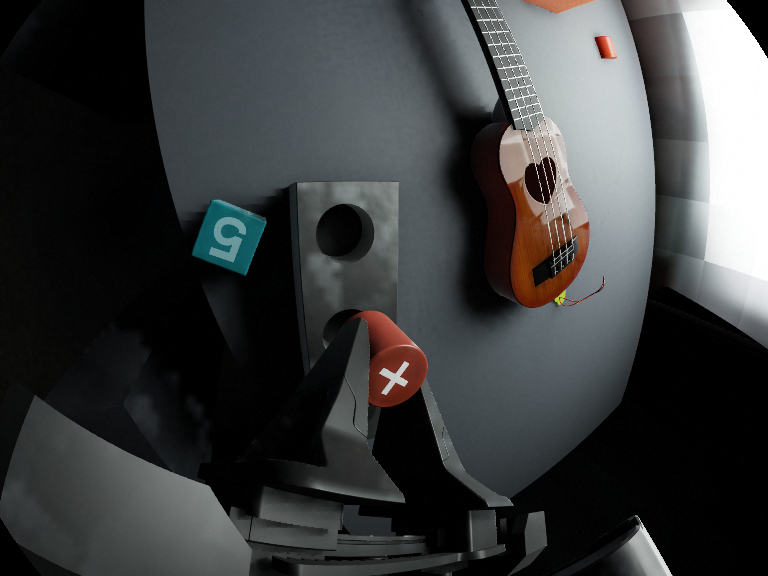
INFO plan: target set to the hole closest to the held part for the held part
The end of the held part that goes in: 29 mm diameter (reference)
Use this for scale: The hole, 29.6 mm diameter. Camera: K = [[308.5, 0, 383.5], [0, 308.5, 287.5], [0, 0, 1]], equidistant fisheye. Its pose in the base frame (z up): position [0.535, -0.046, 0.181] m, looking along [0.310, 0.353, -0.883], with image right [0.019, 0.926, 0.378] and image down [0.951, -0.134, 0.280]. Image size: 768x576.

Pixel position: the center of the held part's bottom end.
(365,339)
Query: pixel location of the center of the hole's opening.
(349,335)
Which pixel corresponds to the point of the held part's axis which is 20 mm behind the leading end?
(383,361)
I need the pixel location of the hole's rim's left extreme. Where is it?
(322,339)
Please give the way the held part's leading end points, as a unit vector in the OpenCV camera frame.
[-0.42, -0.32, 0.85]
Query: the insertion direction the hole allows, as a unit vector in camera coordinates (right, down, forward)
[-0.38, -0.28, 0.88]
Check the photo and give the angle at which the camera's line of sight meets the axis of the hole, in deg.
30.0°
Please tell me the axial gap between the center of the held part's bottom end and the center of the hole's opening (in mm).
24.7 mm
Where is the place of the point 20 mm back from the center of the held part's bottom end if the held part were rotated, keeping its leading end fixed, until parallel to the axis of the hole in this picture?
(382,360)
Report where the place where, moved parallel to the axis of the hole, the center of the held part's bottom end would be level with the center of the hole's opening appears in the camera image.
(350,319)
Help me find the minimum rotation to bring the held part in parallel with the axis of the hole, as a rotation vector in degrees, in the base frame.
[2, -3, 0]
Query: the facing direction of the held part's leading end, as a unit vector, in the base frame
[-0.05, -0.04, -1.00]
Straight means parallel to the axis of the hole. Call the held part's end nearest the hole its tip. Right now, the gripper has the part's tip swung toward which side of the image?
Left
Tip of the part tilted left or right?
Left
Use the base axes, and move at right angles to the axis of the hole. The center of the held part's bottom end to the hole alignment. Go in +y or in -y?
-y
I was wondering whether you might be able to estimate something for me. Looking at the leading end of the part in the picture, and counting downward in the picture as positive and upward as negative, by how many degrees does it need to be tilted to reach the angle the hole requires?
+2.8°
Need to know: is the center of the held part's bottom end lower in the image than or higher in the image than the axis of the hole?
higher
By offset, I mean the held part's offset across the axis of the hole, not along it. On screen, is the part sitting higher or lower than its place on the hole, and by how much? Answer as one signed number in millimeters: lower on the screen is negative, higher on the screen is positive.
+9.2 mm
